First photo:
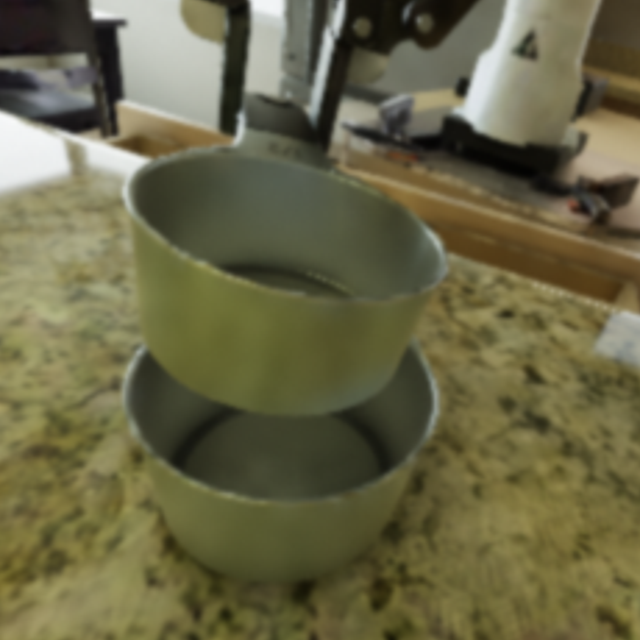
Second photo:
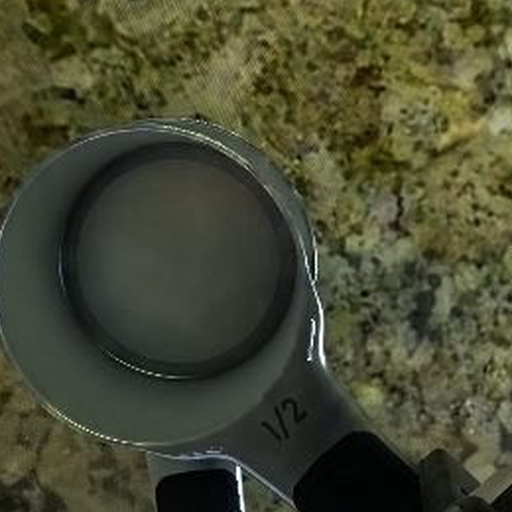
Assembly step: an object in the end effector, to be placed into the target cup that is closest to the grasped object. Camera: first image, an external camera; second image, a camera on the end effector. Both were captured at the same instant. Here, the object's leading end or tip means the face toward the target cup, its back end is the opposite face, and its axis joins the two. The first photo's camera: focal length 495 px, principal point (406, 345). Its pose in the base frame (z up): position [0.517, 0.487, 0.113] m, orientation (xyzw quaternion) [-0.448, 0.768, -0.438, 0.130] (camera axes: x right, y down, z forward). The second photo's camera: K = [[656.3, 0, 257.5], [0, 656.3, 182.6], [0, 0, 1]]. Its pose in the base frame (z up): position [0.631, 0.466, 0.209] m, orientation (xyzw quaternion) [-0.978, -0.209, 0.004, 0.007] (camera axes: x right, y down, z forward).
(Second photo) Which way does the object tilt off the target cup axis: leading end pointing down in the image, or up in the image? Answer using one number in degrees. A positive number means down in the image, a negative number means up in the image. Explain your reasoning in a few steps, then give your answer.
Leading end at (177, 261)
30 mm back along its center line: (149, 285)
If it were straight, that would be at (160, 275)
The difference has a component of 9.9 px down in the image
At about 4.44 px/mm, that's 9.9 / 4.44 = 2.2 mm
Its back end leans asin(2.2 / 30) = 4° that way, so its leading end points up in the image
Final answer: -4

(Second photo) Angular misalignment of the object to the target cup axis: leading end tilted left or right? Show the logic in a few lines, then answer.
Leading end at (177, 261)
30 mm back along its center line: (149, 285)
If it were straight, that would be at (160, 275)
The difference has a component of 11.2 px left
At about 4.43 px/mm, that's 11.2 / 4.43 = 2.5 mm
Its back end leans asin(2.5 / 30) = 5° that way, so its leading end points right
Final answer: Right

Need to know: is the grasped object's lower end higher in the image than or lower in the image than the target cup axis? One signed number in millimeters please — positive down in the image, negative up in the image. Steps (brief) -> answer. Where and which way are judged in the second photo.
Leading end at (177, 261), target cup at (169, 264)
Gap along the axis ≈ 15.1 mm
Pushed straight in, it lands at (183, 256)
Its miss has a component of 8.1 px up in the image
Scale that way ≈ 3.41 px/mm
Offset = 8.1 / 3.41 = 2.4 mm
Final answer: -2.4
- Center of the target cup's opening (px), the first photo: (293, 375)
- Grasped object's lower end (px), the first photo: (279, 330)
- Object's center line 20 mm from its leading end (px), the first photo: (292, 266)
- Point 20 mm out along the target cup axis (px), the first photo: (298, 318)
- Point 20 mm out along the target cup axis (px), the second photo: (158, 272)
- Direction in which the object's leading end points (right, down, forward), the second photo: [0.09, -0.06, 0.99]
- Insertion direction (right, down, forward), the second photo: [0.00, 0.01, 1.00]
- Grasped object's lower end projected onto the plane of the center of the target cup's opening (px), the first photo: (276, 372)

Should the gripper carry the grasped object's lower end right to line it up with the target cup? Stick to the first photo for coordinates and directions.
Yes

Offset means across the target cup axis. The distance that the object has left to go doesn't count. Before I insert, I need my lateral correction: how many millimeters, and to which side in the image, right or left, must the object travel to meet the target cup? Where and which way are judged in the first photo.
4.8 mm, right
